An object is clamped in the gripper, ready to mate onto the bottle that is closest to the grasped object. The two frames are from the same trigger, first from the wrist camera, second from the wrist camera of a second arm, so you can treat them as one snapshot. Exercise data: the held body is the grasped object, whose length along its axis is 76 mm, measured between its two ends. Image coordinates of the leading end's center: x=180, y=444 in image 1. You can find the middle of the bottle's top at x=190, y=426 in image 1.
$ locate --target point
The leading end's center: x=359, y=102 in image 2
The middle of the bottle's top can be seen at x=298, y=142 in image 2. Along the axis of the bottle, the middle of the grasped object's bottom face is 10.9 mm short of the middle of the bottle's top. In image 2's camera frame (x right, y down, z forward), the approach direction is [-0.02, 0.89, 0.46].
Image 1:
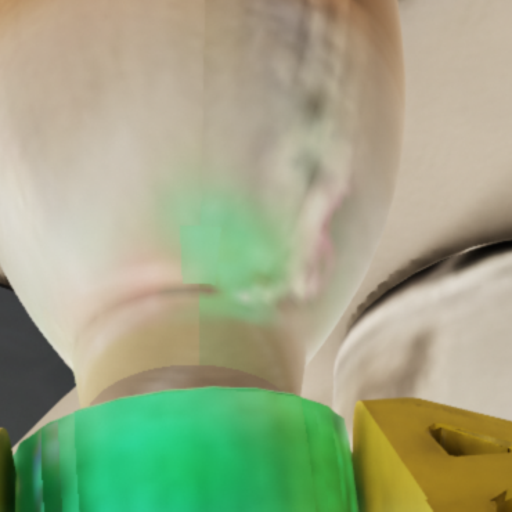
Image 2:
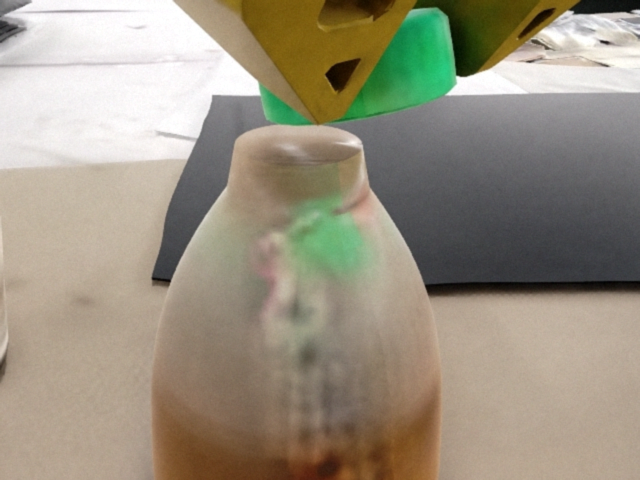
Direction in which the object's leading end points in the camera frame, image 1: [-0.10, -0.85, 0.52]
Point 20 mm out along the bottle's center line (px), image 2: x=299, y=33
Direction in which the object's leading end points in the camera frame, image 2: [0.18, 0.92, 0.36]
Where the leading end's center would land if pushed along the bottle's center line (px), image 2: x=356, y=163
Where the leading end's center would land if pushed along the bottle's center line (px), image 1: x=179, y=350
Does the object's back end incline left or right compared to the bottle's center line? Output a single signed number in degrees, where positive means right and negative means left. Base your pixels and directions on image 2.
-11.7
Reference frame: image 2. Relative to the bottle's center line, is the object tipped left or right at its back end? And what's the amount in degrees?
11.7 deg left
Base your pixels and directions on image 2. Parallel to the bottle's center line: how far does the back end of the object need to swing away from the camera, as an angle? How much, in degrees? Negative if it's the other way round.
-6.3
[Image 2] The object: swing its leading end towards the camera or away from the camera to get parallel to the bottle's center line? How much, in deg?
6.3 deg away
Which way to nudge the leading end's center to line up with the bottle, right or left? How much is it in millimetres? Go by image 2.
10.6 mm left
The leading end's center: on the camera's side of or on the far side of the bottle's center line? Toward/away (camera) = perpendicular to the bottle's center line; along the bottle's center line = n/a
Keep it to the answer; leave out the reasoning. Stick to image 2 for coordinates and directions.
Camera's side
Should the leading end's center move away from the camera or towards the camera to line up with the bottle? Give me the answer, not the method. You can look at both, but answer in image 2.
Away
